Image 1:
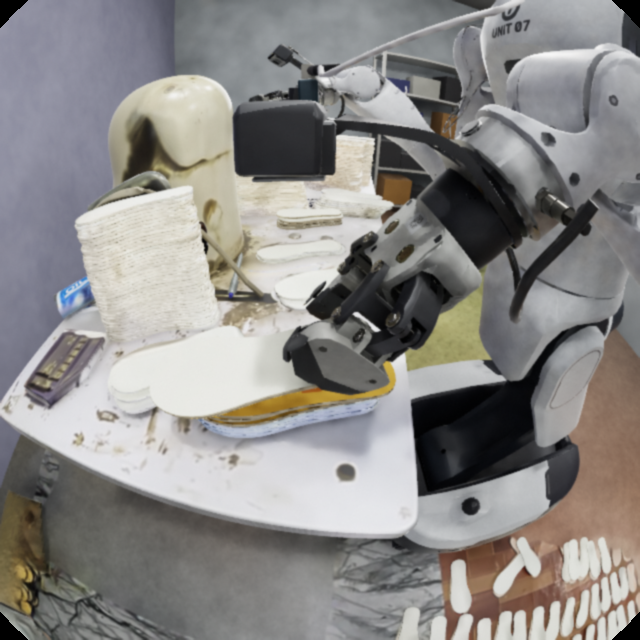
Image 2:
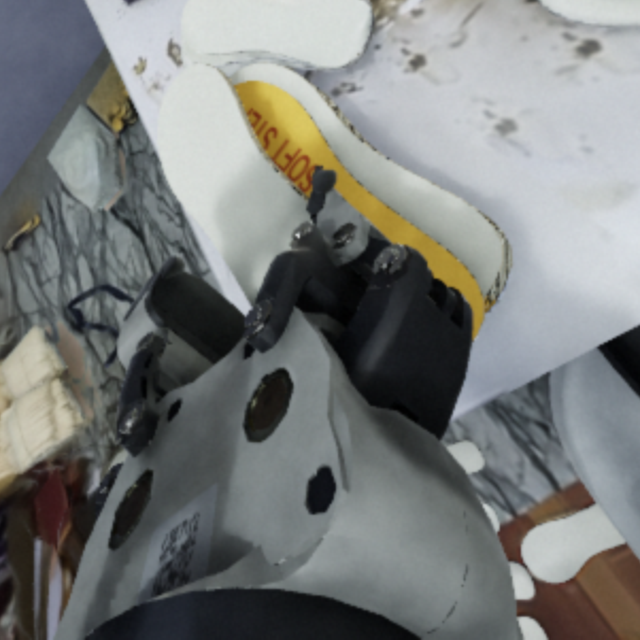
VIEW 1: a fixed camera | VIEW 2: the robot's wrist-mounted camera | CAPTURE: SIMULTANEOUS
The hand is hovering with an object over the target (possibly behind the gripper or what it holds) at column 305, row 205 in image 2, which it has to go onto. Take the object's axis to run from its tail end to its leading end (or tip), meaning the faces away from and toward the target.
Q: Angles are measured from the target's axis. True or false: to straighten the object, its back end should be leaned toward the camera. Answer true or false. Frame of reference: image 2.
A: true
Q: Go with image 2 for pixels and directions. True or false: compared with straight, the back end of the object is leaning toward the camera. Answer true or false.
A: false
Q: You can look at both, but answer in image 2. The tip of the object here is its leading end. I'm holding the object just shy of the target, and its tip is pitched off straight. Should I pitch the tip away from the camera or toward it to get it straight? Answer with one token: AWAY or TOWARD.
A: AWAY
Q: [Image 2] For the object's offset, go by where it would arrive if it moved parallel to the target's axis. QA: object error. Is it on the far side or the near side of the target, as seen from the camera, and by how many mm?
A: Far side, 30.5 mm
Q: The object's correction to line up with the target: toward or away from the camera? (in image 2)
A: Toward
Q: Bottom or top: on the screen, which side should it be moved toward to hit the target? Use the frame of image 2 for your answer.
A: bottom
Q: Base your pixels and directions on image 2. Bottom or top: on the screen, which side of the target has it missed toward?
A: top
